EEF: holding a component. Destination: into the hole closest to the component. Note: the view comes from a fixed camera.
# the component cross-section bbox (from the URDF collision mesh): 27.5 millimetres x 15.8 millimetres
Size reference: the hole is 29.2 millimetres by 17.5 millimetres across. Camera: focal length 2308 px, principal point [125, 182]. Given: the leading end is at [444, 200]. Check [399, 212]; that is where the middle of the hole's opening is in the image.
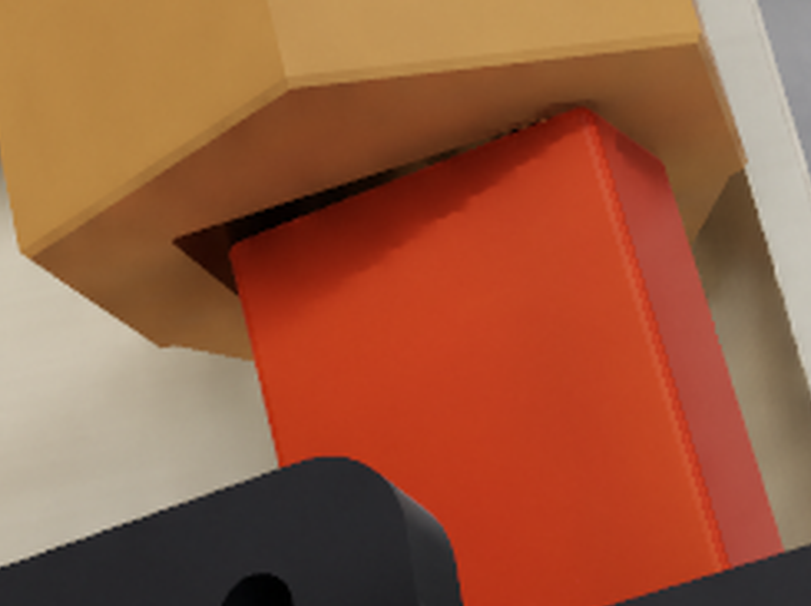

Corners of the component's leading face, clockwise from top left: [223, 244], [586, 99], [664, 156], [323, 286]
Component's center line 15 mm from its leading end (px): [499, 402]
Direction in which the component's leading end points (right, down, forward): [-0.20, -0.91, 0.36]
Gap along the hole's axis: 0.6 mm
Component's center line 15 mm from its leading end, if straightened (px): [499, 402]
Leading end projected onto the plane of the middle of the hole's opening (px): [442, 192]

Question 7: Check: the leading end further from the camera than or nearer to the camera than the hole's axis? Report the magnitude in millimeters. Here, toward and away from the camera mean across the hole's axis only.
1.7 mm nearer

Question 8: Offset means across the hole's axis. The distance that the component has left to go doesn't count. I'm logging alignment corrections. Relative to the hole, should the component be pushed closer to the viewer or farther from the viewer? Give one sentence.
It should be pushed farther from the viewer.

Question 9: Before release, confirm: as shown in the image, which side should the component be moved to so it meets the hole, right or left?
Left

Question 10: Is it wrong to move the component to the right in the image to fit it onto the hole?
Yes

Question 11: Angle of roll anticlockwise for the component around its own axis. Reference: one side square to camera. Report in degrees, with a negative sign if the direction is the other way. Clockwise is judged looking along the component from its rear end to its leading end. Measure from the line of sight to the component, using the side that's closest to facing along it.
19

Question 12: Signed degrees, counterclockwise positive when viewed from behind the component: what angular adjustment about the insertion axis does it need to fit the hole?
-11

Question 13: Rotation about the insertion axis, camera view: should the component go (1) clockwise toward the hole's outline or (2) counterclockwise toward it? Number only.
1
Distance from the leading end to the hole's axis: 3.7 mm
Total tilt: 1 degree
